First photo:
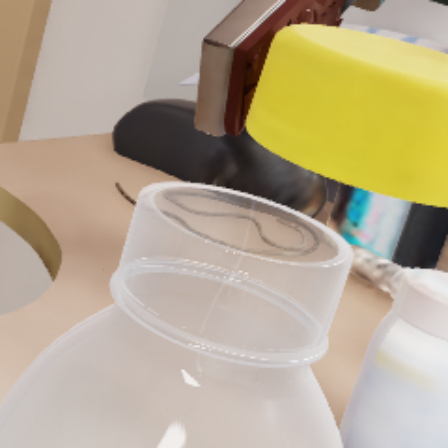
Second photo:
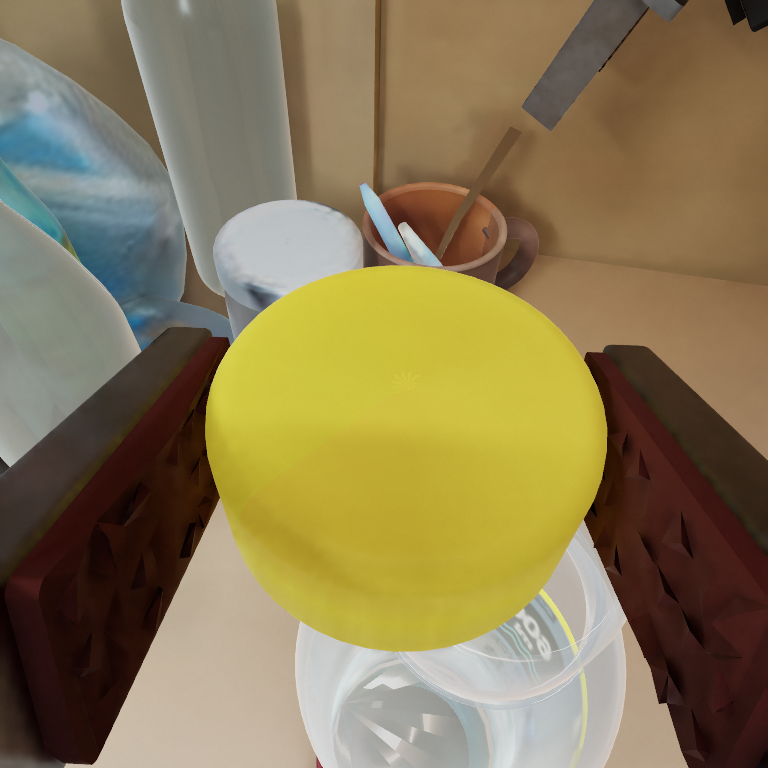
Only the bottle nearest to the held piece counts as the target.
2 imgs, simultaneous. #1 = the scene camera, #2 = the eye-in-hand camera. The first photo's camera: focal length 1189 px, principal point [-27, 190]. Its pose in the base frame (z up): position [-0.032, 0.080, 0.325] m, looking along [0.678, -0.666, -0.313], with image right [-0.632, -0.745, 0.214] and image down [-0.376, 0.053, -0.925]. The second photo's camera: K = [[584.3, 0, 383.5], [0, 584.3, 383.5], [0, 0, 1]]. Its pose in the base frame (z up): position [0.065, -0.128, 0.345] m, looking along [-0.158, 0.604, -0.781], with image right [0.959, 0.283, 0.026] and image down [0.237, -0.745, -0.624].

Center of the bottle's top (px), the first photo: [245, 222]
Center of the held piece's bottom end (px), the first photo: [369, 160]
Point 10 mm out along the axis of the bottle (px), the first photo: [262, 167]
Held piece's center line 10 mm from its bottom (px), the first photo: [389, 100]
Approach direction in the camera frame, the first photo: [-0.21, 0.93, 0.31]
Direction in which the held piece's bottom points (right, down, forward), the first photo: [-0.21, 0.92, 0.32]
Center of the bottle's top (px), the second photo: [506, 536]
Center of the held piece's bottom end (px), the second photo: [399, 475]
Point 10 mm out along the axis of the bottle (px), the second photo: [520, 504]
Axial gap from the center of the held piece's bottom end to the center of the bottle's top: 1.71 cm
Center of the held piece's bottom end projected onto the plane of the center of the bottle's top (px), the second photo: [394, 535]
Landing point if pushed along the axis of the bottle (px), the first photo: [336, 257]

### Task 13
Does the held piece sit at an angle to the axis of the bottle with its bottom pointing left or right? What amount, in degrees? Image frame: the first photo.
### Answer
0 deg

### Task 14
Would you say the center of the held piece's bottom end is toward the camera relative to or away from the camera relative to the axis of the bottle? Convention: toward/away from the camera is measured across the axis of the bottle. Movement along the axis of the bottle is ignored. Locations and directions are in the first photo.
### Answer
Toward

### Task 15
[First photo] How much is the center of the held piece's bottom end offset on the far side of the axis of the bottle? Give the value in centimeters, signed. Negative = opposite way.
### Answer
-0.38
